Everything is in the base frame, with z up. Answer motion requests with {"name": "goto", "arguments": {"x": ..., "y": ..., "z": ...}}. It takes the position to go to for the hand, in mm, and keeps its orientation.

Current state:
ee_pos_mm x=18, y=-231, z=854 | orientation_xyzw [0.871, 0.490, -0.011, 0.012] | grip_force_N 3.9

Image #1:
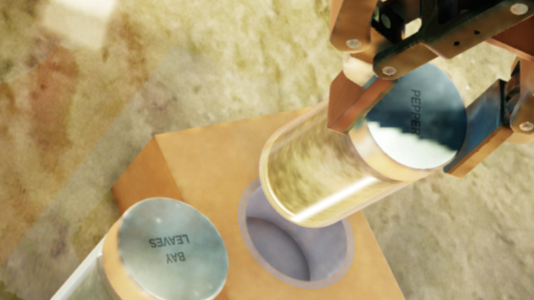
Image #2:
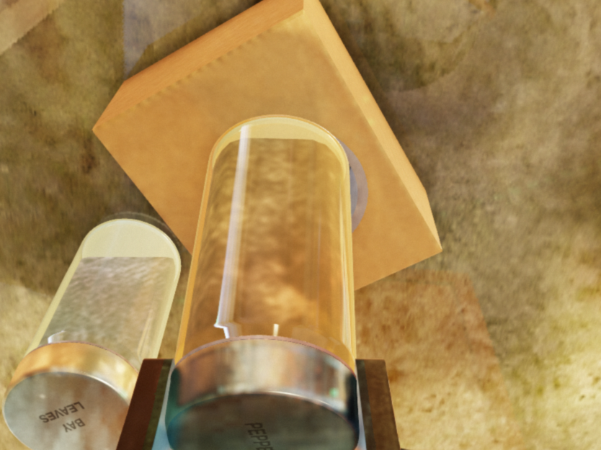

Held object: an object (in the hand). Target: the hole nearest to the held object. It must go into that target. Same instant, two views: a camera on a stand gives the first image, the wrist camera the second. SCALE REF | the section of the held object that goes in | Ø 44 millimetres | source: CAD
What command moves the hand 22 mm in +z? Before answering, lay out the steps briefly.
Now at x=18, y=-231, z=854
Move by x=0, y=0, z=22
x: 18 + 0 = 18
y: -231 + 0 = -231
z: 854 + 22 = 876
Answer: {"name": "goto", "arguments": {"x": 18, "y": -231, "z": 876}}
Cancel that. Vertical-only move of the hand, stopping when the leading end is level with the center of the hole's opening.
{"name": "goto", "arguments": {"x": 18, "y": -231, "z": 842}}
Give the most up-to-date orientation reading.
[0.871, 0.490, -0.011, 0.012]
